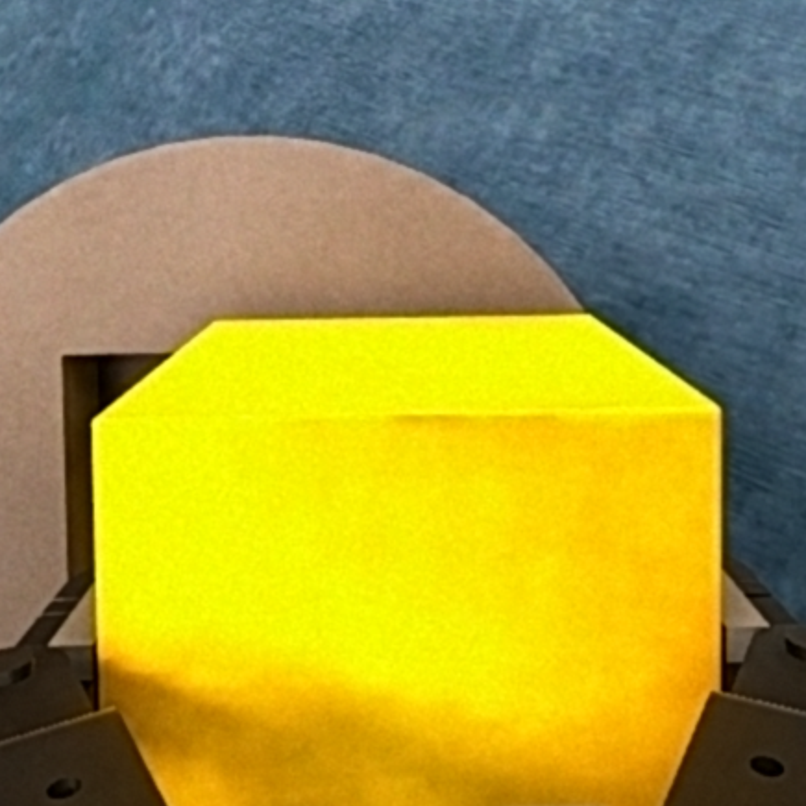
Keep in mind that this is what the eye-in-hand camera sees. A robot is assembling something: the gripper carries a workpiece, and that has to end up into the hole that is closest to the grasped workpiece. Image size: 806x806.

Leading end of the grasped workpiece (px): [406, 503]
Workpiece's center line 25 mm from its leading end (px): [408, 558]
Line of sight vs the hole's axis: 23 deg
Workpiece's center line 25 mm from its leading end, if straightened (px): [403, 557]
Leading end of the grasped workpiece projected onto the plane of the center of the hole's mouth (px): [406, 499]

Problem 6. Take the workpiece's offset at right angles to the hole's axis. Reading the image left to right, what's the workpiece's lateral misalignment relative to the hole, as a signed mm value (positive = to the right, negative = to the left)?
+25.9 mm

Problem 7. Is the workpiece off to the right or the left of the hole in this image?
The right

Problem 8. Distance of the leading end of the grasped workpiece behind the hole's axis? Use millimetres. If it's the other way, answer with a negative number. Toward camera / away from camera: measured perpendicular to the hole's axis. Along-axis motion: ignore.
-14.4

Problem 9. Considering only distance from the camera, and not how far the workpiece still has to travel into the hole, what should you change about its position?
Move it farther from the camera

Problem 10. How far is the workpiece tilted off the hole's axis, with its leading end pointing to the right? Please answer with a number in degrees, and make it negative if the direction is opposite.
-2
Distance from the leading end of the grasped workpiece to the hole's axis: 29.6 mm
